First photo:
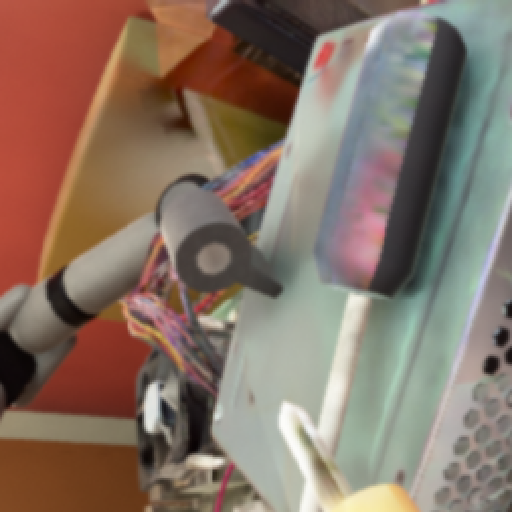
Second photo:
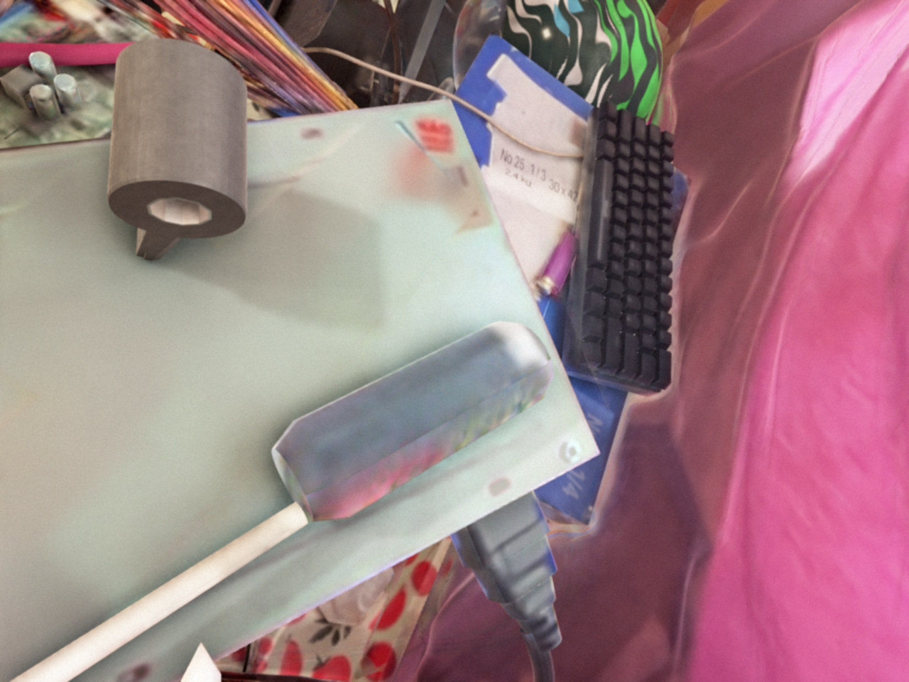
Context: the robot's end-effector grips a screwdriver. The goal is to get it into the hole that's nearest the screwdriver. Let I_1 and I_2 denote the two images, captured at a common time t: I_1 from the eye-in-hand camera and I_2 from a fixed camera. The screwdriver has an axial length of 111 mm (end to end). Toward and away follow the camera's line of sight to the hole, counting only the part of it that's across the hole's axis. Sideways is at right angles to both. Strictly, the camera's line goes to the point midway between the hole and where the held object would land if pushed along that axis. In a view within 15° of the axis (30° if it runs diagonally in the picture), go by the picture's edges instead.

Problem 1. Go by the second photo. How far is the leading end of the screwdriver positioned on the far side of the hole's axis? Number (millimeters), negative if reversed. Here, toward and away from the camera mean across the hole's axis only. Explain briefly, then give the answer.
The second photo: leading end at (201, 642), hole at (180, 212)
The first photo: leading end at (283, 401), hole at (213, 258)
Let g be the gap along the axis, d the offset away from the second photo's camera, and s the offset to the right in the second photo
s ≈ 4.6 mm
In the second photo it looks 60.5 mm out along the axis: 0.9 g + 0.44 d - 0.01 s = 60.5
In the first photo it looks -0.1 mm across the axis (right is positive): 0.73 d + 0.68 s = -0.1
Solving: g = 69.4 mm, d = -4.4 mm
Final answer: -4.4
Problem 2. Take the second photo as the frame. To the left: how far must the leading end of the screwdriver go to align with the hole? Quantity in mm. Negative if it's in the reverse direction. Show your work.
Leading end at (201, 642), hole at (180, 212)
Gap along the axis ≈ 69.7 mm
Pushed straight in, it lands at (209, 204)
Its miss has a component of 29.2 px to the right
Scale that way ≈ 6.3 px/mm
Offset = 29.2 / 6.3 = 4.6 mm
Final answer: +4.6
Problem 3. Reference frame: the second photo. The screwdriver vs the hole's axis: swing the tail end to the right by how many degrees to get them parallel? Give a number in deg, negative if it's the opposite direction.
-1
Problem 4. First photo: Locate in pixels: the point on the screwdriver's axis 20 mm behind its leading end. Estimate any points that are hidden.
(326, 479)
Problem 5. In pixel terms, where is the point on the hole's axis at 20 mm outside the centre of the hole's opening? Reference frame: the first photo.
(230, 293)
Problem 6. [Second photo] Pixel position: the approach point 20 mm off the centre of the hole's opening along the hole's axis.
(176, 320)
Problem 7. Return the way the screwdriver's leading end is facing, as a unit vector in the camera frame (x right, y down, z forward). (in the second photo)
[-0.08, -0.98, 0.20]
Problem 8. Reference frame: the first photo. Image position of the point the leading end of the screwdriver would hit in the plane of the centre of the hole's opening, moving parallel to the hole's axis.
(204, 240)
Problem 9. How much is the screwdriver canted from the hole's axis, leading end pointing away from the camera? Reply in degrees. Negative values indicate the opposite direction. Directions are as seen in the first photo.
-1
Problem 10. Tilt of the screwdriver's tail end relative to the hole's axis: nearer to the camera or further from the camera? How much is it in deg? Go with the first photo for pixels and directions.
further, 1°
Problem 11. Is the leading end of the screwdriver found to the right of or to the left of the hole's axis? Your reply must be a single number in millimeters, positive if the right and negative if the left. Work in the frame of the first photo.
-0.1
